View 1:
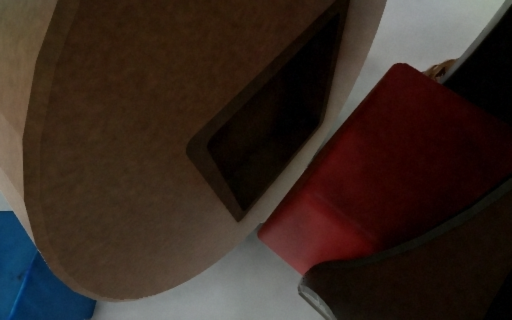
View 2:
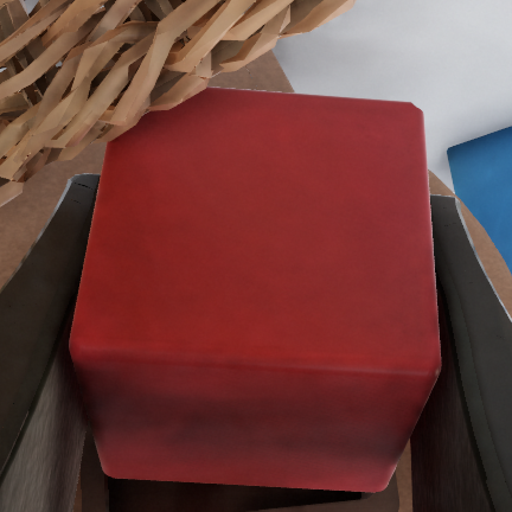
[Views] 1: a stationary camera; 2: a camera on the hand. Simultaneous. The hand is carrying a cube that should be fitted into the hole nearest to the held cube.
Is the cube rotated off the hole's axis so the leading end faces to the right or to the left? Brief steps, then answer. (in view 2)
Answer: Leading end at (253, 360)
30 mm back along its center line: (261, 276)
If it were straight, that would be at (269, 316)
The difference has a component of 7.9 px to the left
At about 6.2 px/mm, that's 7.9 / 6.2 = 1.3 mm
Its back end leans asin(1.3 / 30) = 2° that way, so its leading end points to the right
Final answer: Right
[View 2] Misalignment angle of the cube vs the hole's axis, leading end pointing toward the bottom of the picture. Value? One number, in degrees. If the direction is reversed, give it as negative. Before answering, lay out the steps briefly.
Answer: Leading end at (253, 360)
30 mm back along its center line: (261, 276)
If it were straight, that would be at (269, 316)
The difference has a component of 41.1 px toward the top of the picture
At about 5.94 px/mm, that's 41.1 / 5.94 = 6.9 mm
Its back end leans asin(6.9 / 30) = 13° that way, so its leading end points toward the bottom of the picture
Final answer: 13
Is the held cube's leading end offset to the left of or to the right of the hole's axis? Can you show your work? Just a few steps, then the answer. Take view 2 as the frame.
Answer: Leading end at (253, 360), hole at (233, 376)
Gap along the axis ≈ 14.8 mm
Pushed straight in, it lands at (246, 378)
Its miss has a component of 13.6 px to the right
Scale that way ≈ 4.92 px/mm
Offset = 13.6 / 4.92 = 2.8 mm
Final answer: Right
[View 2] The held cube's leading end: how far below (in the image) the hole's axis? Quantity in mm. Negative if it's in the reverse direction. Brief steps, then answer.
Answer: Leading end at (253, 360), hole at (233, 376)
Gap along the axis ≈ 14.8 mm
Pushed straight in, it lands at (246, 378)
Its miss has a component of 0.9 px toward the bottom of the picture
Scale that way ≈ 4.87 px/mm
Offset = 0.9 / 4.87 = 0.2 mm
Final answer: 0.2
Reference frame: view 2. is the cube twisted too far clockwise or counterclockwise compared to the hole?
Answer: clockwise
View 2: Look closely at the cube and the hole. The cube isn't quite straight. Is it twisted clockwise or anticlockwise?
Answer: clockwise
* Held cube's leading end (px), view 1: (316, 158)
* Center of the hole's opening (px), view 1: (283, 130)
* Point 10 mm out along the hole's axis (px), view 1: (308, 145)
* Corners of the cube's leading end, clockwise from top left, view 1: (400, 55), (299, 189), (253, 236), (322, 146)
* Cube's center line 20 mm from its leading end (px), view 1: (371, 200)
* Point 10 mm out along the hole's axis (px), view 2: (236, 365)
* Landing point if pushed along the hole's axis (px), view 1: (278, 135)
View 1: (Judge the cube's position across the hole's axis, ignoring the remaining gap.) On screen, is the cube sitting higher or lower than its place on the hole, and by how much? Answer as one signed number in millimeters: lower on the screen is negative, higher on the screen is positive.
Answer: -2.2 mm
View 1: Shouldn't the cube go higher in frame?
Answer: Yes
